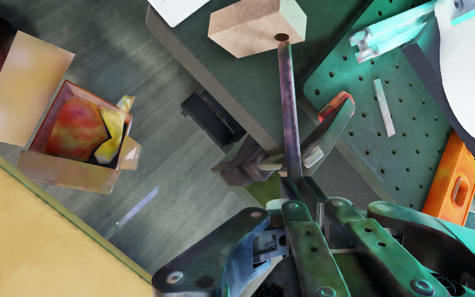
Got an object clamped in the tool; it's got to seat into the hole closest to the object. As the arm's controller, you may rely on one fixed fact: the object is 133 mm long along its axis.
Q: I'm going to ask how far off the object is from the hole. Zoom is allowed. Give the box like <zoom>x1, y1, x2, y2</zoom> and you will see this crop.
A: <zoom>230, 0, 330, 100</zoom>
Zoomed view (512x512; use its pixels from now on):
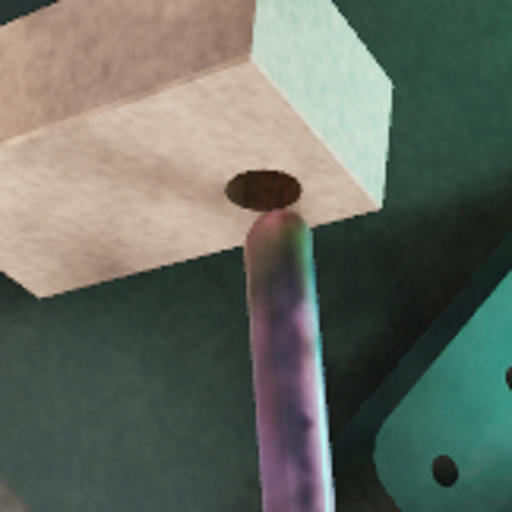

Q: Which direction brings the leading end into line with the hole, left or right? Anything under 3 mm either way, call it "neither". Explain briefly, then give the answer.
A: Leading end at (276, 224), hole at (263, 190)
Gap along the axis ≈ 2.3 mm
Pushed straight in, it lands at (278, 209)
Its miss has a component of 16.6 px right
Scale that way ≈ 7.3 px/mm
Offset = 16.6 / 7.3 = 2.3 mm
Final answer: neither

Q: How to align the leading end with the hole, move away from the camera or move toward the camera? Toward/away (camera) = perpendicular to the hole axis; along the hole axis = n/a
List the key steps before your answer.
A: Leading end at (276, 224), hole at (263, 190)
Gap along the axis ≈ 2.3 mm
Pushed straight in, it lands at (278, 209)
Its miss has a component of 17.8 px away from the camera
Scale that way ≈ 4.02 px/mm
Offset = 17.8 / 4.02 = 4.4 mm
Final answer: toward

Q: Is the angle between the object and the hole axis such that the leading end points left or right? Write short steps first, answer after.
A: Leading end at (276, 224)
30 mm back along its center line: (292, 421)
If it were straight, that would be at (256, 428)
The difference has a component of 34.5 px right
At about 7.47 px/mm, that's 34.5 / 7.47 = 4.6 mm
Its back end leans asin(4.6 / 30) = 9° that way, so its leading end points left
Final answer: left

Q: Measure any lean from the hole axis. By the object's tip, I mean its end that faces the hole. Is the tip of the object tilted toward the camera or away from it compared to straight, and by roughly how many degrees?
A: Away from the camera, 4°

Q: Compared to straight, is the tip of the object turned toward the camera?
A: No
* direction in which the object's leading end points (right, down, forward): [-0.03, -0.97, 0.23]
